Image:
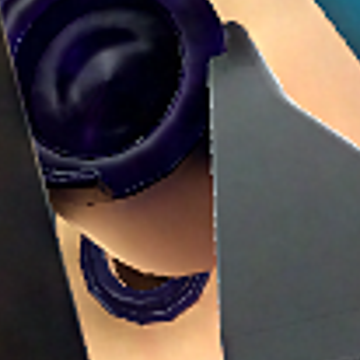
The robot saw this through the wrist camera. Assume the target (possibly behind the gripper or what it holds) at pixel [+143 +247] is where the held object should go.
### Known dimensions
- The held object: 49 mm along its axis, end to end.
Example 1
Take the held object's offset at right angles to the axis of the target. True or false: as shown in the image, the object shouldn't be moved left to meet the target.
False
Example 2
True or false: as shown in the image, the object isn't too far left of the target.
True
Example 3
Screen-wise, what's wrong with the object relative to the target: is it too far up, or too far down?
It's too far up on the screen.
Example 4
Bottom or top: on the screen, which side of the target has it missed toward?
top
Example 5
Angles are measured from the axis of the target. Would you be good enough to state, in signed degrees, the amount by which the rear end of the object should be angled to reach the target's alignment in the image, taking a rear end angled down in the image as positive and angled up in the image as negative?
+5°
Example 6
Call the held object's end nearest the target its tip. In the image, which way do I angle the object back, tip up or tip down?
Tip up
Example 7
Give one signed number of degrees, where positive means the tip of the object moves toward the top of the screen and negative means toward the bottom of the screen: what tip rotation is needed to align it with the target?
5
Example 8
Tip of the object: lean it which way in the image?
Left
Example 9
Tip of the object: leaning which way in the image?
Right
